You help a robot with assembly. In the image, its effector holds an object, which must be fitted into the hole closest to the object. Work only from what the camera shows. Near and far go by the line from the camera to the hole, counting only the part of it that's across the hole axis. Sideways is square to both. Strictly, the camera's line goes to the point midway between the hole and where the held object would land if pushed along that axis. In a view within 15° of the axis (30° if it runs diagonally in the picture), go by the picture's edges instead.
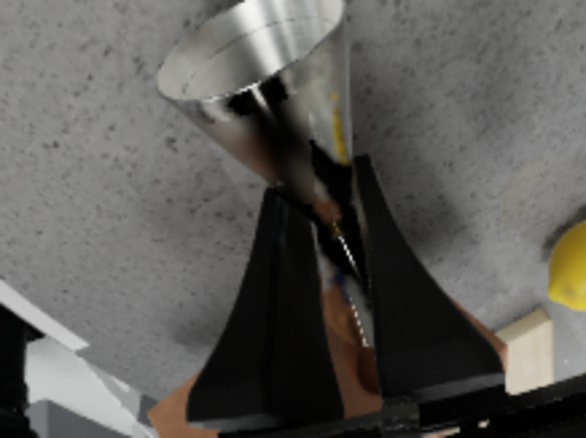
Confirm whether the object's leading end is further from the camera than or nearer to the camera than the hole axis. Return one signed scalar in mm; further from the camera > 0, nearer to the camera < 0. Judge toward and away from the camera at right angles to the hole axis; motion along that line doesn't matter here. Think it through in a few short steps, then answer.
Leading end at (378, 297), hole at (392, 348)
Gap along the axis ≈ 32.9 mm
Pushed straight in, it lands at (395, 329)
Its miss has a component of 15.1 px further from the camera
Scale that way ≈ 2.1 px/mm
Offset = 15.1 / 2.1 = 7.2 mm
Final answer: 7.2
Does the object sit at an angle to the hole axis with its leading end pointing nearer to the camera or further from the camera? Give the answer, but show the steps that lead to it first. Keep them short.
If it were straight, the object would be seen about 29° from end-on
It's seen about 34° from end-on
Its rear end leans 34 - 29 = 5° further from the camera, so its leading end points nearer to the camera
Final answer: nearer
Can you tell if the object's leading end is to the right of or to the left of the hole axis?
right
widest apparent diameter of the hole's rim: 101 px
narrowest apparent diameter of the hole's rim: 91 px
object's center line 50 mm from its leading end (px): (334, 215)
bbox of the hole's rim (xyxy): [343, 303, 443, 396]
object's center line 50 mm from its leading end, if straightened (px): (340, 224)
